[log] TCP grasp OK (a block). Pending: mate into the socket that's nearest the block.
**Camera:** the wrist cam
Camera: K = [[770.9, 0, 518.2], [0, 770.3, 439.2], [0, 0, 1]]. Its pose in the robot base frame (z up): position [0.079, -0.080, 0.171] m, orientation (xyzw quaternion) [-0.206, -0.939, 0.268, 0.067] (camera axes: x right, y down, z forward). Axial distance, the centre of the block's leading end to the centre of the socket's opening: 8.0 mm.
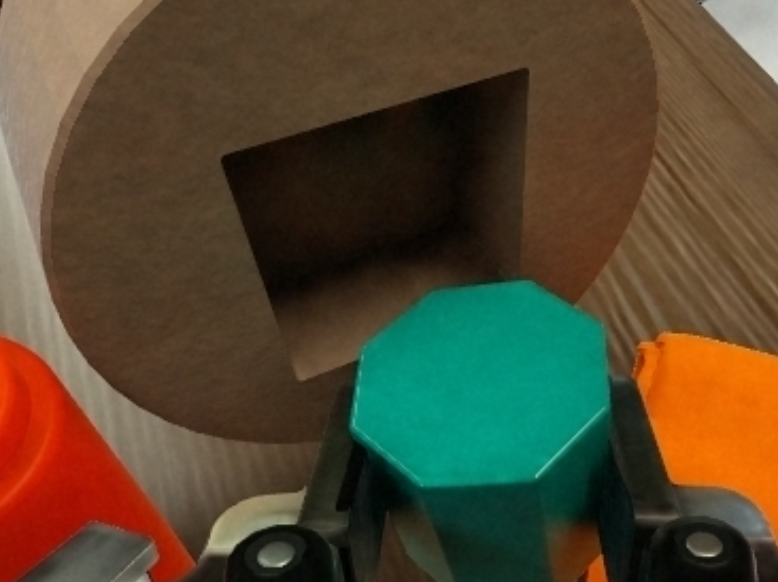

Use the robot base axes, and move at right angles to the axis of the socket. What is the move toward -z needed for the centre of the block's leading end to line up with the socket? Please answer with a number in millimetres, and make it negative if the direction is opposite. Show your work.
Move to the right ≈ -1.8 mm, along [-0.94, -0.06, 0.32]
Move further from the camera ≈ -30.2 mm, along [-0.32, -0.02, -0.95]
z: -1.8 × 0.32 + -30.2 × -0.95 = 28.1 mm
Answer: -28.1

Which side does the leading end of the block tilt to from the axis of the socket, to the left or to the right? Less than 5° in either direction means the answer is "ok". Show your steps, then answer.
Leading end at (495, 365)
30 mm back along its center line: (500, 509)
If it were straight, that would be at (582, 495)
The difference has a component of 74.8 px to the left
At about 6.28 px/mm, that's 74.8 / 6.28 = 11.9 mm
Its rear end leans asin(11.9 / 30) = 23° that way, so its leading end points to the right
Answer: right

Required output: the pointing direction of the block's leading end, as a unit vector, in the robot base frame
[-0.38, -0.92, -0.07]

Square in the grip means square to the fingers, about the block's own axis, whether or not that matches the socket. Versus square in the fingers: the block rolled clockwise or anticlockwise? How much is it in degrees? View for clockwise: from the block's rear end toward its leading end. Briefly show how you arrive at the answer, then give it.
Across its leading end, its midline runs from (445, 370) to (546, 360)
Square in the fingers, that would run from (444, 366) to (546, 364)
So it's rolled about 7° anticlockwise
Answer: 7° anticlockwise

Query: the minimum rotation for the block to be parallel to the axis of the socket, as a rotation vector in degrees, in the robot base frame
[-4, 0, 26]

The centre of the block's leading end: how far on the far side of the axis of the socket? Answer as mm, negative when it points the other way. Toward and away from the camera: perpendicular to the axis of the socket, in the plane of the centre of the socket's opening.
30.2

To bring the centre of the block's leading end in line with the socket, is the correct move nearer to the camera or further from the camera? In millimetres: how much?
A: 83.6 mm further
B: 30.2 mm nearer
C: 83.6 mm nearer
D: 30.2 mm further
B

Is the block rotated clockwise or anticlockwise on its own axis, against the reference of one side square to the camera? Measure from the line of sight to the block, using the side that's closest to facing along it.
anticlockwise

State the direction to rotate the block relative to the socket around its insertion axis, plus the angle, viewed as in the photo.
clockwise, 7°

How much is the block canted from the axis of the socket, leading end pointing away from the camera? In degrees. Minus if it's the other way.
13

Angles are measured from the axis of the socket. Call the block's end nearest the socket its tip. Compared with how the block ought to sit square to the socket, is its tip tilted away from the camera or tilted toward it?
Away from the camera

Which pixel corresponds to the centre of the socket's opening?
(400, 241)

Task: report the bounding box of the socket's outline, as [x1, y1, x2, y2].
[218, 66, 529, 382]

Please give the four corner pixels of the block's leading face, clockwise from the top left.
(423, 288), (537, 276), (553, 426), (462, 435)

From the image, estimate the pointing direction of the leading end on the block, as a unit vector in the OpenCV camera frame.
[-0.04, -0.81, 0.58]

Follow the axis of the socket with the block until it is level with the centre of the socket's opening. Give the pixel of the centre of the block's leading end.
(475, 334)
